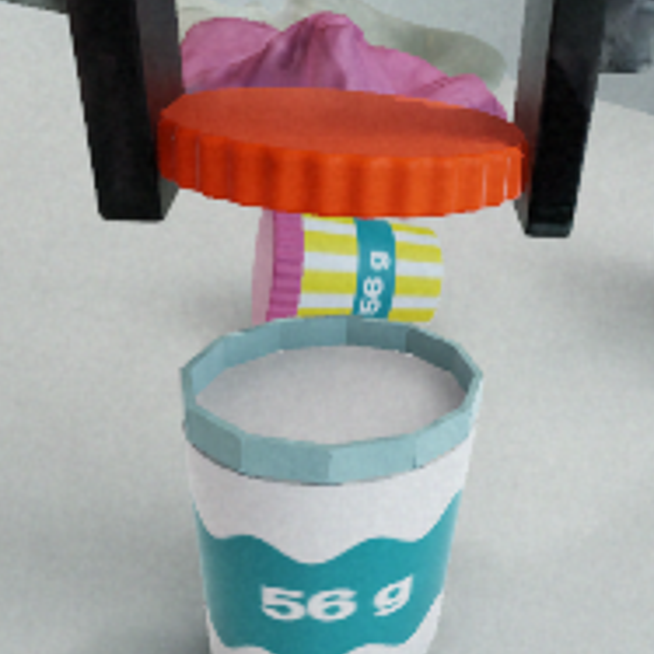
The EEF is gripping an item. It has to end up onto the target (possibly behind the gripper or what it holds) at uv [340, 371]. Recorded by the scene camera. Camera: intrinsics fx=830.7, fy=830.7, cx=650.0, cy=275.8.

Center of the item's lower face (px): (354, 169)
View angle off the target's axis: 62.5°
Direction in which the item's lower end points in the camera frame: [-0.13, 0.94, 0.33]

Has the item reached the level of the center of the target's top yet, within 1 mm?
No
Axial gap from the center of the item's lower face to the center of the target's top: 33.4 mm
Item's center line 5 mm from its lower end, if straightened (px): (356, 136)
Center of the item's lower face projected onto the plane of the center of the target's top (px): (345, 369)

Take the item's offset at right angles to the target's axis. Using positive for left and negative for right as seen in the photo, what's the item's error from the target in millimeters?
-0.9 mm

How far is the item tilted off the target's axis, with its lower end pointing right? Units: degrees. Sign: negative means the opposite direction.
1.4
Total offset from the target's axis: 1.1 mm
